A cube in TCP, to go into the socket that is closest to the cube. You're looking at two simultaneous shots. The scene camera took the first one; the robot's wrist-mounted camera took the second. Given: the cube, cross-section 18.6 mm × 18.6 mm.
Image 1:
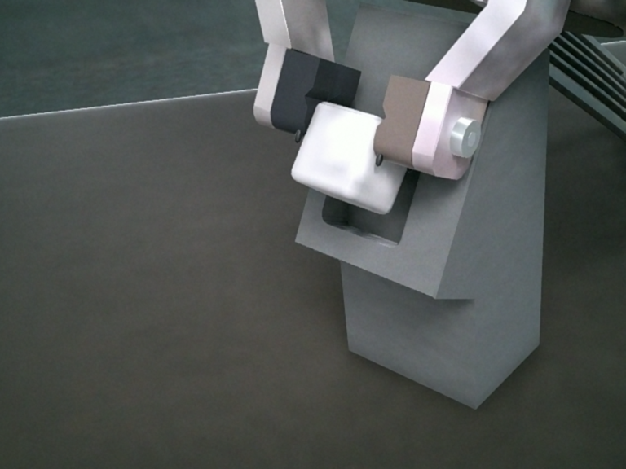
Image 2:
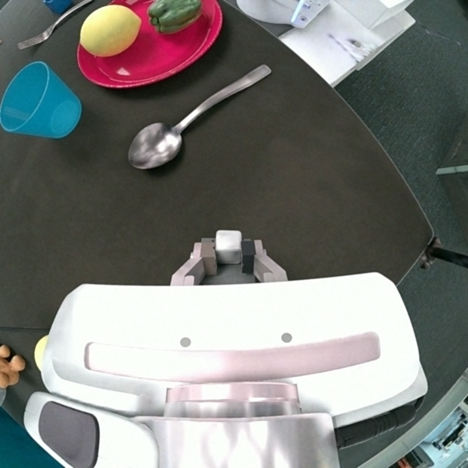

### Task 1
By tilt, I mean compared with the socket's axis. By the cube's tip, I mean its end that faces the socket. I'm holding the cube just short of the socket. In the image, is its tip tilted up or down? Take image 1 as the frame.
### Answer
Down

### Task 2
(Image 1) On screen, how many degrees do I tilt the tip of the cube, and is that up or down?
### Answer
10°, up

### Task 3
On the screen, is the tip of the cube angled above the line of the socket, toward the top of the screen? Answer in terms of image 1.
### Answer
No

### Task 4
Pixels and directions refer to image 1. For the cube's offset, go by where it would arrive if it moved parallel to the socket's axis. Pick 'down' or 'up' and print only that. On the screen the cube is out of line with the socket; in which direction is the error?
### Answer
up

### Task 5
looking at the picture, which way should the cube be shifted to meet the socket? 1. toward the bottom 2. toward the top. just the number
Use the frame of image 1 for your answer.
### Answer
1

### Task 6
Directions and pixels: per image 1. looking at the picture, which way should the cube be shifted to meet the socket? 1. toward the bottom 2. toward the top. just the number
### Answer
1

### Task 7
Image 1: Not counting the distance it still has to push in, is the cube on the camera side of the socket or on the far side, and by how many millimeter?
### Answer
On the camera side, 2.5 mm.

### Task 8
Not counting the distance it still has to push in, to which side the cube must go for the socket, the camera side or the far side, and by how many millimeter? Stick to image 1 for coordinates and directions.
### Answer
To the far side, 2.5 mm.

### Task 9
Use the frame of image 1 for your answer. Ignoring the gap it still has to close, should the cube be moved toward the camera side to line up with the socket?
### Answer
No
